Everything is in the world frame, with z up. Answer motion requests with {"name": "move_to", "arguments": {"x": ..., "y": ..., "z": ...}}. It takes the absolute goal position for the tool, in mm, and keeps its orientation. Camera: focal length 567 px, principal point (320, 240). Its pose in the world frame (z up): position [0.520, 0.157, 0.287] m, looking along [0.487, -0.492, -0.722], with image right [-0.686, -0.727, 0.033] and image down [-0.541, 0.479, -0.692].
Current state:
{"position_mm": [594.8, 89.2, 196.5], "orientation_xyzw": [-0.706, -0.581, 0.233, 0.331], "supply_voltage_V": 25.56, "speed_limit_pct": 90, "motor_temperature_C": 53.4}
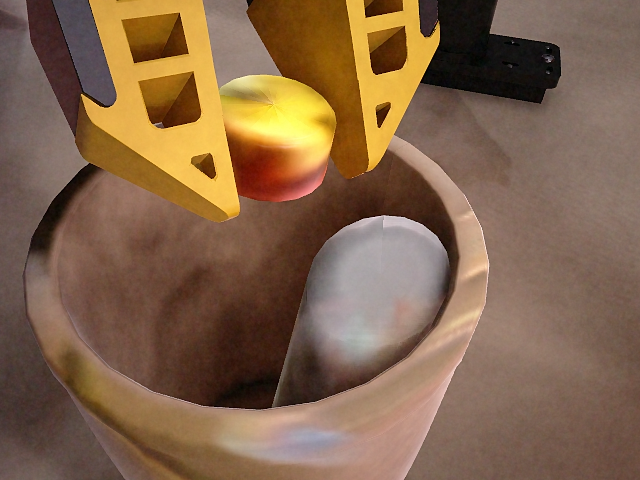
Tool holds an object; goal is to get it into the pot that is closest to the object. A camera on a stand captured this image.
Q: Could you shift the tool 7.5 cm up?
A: {"name": "move_to", "arguments": {"x": 594.8, "y": 89.2, "z": 271.5}}
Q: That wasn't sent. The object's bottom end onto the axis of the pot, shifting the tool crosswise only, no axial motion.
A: {"name": "move_to", "arguments": {"x": 595.5, "y": 91.3, "z": 196.5}}
